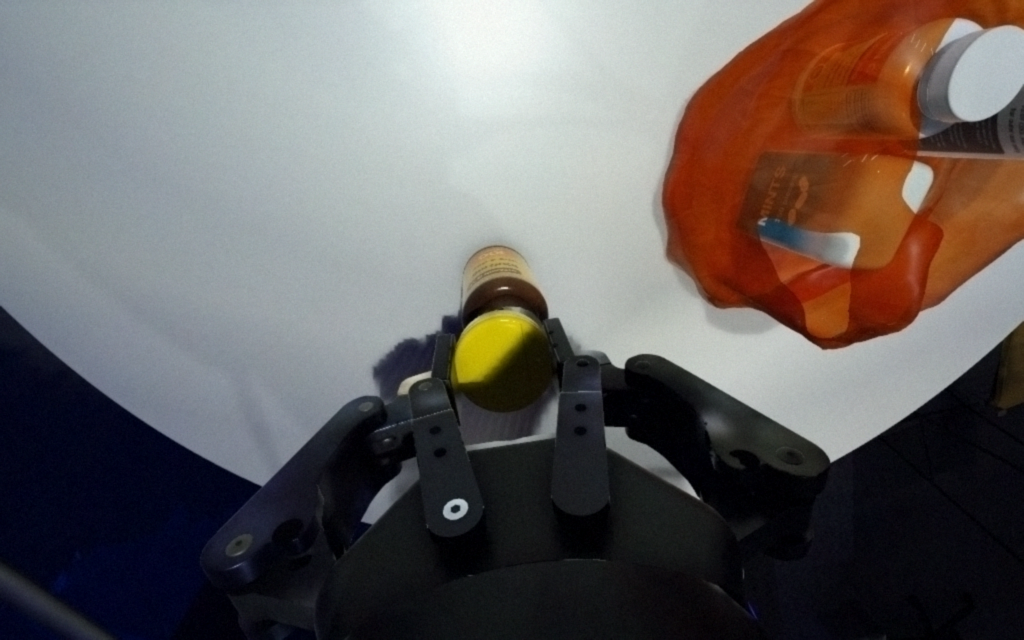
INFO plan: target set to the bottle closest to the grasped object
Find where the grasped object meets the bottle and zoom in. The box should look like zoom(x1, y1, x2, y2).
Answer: zoom(390, 210, 620, 440)
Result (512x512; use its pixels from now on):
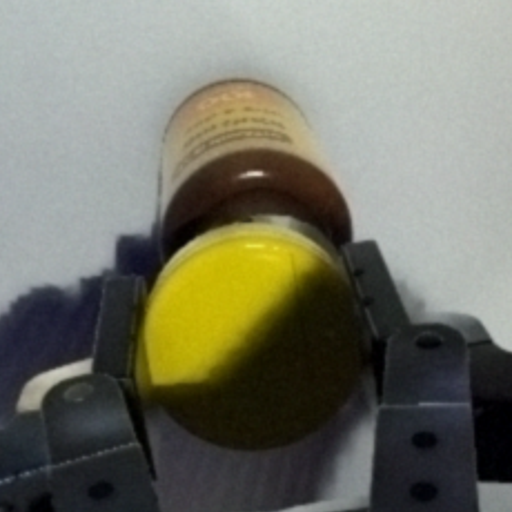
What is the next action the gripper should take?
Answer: Tilt the grasped object's tail end 12° farther from the camera, pivoting on its leading end. Move the grasped object 5 mm right and 12 mm farther from the camera. Then slide it straight on.
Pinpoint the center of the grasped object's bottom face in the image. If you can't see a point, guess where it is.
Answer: (251, 324)
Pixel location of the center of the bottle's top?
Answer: (267, 289)
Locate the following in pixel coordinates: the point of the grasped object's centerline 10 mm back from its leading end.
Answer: (253, 340)
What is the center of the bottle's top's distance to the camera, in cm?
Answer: 21.9 cm
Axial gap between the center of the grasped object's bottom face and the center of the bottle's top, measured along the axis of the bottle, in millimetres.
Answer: 37 mm
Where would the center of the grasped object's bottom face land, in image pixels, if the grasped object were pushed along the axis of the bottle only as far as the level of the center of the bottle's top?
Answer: (239, 247)
